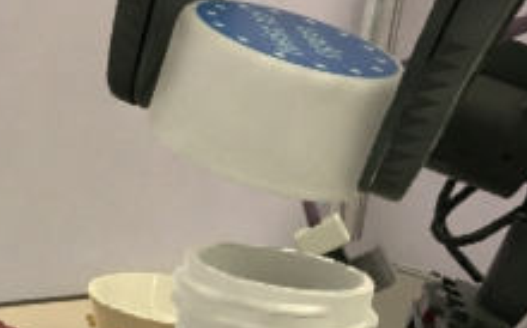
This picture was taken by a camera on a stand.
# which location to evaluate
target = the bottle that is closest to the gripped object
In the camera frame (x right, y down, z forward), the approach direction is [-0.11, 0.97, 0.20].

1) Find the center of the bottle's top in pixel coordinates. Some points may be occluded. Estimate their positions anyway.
[279, 265]
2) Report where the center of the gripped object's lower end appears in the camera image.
[257, 147]
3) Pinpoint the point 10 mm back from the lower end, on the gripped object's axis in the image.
[281, 77]
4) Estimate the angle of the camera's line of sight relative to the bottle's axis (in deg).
77
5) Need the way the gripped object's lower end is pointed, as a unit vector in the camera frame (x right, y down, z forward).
[-0.23, 0.87, 0.43]
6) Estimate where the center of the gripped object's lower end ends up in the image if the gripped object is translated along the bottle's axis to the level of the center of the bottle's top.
[240, 257]
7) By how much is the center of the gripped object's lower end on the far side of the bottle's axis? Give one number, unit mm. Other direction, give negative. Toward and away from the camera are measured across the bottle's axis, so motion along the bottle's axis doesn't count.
0.9
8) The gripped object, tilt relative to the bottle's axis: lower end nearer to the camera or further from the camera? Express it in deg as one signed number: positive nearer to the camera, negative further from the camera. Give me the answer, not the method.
-12
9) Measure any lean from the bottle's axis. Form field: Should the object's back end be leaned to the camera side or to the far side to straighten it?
The back end should be leaned 12° to the far side.
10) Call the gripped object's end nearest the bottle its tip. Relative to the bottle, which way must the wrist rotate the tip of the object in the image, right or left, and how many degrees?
Right, 10 degrees
